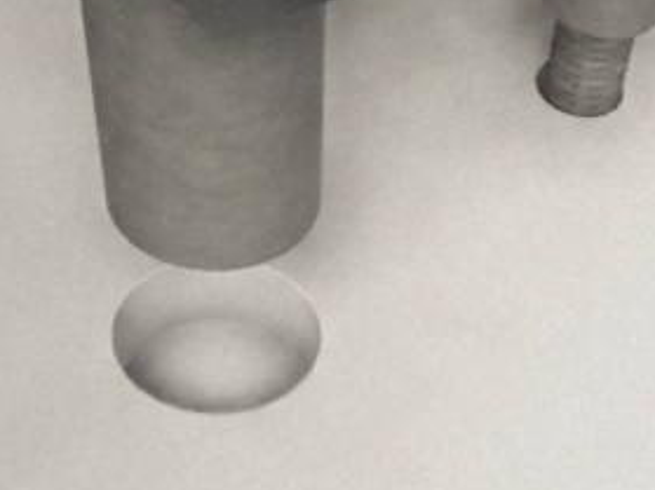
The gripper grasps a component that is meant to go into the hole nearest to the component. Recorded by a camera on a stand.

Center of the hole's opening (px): (218, 331)
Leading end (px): (215, 196)
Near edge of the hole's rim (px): (220, 411)
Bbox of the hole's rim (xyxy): [112, 257, 320, 411]
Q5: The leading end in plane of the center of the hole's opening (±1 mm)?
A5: No
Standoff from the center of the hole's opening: 19 mm
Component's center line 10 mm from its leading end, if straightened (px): (213, 100)
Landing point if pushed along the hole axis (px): (219, 346)
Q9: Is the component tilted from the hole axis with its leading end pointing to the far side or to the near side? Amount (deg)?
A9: Far side, 1°
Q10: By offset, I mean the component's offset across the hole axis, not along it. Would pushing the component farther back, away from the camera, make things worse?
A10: No
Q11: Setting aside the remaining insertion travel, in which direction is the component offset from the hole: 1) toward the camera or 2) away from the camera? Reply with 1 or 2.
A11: 1
